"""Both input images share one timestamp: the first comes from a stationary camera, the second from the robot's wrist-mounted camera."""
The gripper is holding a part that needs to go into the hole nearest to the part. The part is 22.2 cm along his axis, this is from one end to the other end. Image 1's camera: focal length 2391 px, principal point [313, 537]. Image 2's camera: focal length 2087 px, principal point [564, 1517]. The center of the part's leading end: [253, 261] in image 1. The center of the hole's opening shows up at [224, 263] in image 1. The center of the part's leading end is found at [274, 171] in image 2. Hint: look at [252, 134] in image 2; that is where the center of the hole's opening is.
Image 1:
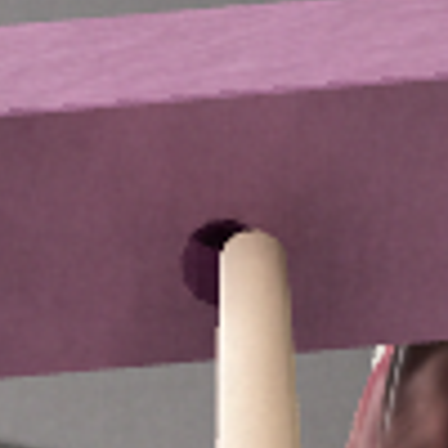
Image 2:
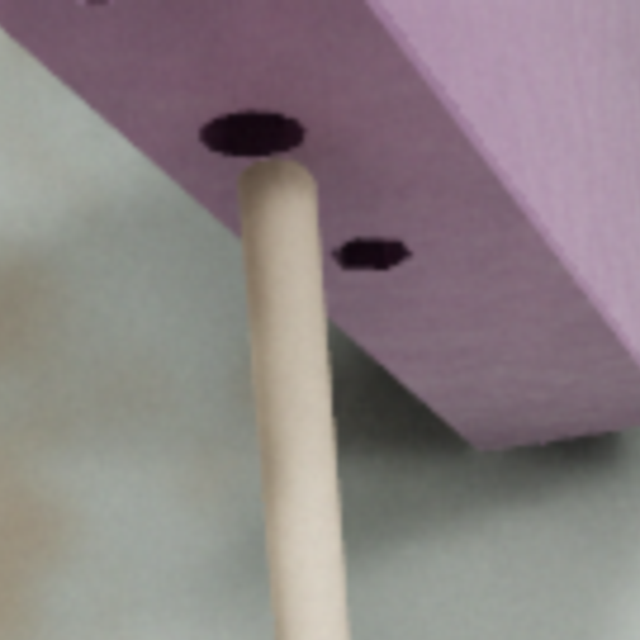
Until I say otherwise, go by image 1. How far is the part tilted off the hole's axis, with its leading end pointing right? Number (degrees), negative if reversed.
1
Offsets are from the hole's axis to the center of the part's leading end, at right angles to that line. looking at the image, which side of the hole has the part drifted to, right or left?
right
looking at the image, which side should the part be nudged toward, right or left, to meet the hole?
left
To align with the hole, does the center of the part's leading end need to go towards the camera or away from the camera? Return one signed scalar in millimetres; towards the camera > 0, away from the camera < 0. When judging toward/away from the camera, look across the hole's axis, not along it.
0
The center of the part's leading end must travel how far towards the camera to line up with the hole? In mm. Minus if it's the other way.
0
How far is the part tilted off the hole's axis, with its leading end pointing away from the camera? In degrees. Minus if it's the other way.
1
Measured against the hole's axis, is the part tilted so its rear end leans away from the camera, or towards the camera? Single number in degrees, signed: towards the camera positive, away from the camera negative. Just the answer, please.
1
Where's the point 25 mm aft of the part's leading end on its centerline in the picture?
[259, 393]
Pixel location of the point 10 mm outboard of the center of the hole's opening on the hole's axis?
[226, 312]
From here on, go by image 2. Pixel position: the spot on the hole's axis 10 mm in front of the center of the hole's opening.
[271, 340]
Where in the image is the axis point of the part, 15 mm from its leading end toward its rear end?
[303, 470]
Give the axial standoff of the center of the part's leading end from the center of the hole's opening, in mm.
1 mm
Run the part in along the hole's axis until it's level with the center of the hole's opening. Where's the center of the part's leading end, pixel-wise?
[272, 147]
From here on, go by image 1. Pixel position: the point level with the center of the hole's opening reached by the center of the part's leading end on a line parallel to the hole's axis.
[252, 255]
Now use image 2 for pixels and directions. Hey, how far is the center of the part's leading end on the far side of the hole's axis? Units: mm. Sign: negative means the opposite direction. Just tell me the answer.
2
